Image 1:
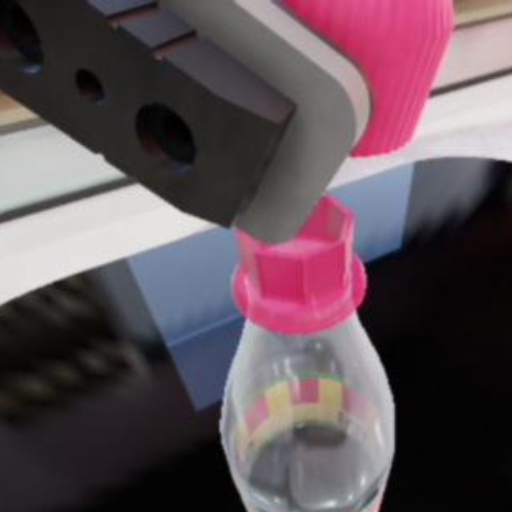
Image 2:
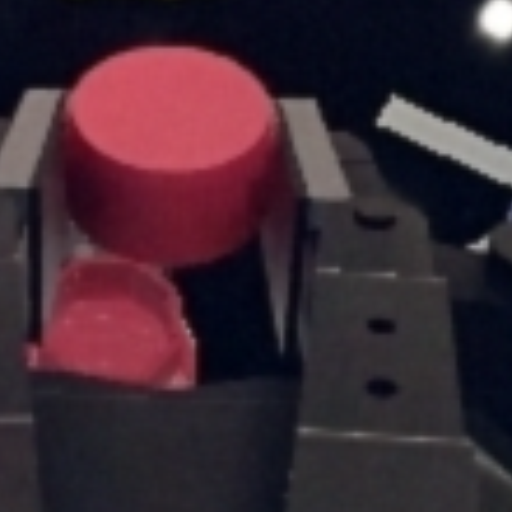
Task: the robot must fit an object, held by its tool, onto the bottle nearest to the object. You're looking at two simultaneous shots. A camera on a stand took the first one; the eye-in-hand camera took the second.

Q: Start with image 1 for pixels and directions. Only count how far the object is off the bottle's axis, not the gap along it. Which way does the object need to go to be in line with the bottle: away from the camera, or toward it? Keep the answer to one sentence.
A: It needs to go away from the camera.
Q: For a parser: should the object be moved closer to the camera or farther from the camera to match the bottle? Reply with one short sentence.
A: It should be moved farther from the camera.
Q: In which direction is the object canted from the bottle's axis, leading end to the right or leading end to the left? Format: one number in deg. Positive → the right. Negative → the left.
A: -12
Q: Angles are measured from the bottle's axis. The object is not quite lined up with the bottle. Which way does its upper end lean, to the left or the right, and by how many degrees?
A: To the right, 12°
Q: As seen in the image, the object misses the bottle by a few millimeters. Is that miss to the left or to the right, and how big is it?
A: To the right, 4 mm
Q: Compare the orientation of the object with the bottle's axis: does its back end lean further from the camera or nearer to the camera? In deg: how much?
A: nearer, 1 degree
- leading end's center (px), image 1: (313, 103)
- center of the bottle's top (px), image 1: (294, 221)
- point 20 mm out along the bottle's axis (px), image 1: (287, 122)
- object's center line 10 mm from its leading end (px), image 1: (327, 21)
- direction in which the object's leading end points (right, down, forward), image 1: [-0.17, 0.65, 0.74]
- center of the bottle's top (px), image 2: (109, 317)
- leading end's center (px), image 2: (167, 190)
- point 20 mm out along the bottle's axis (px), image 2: (115, 253)
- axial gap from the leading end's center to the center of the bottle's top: 26 mm
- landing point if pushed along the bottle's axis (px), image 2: (154, 281)
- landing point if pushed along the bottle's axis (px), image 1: (316, 248)
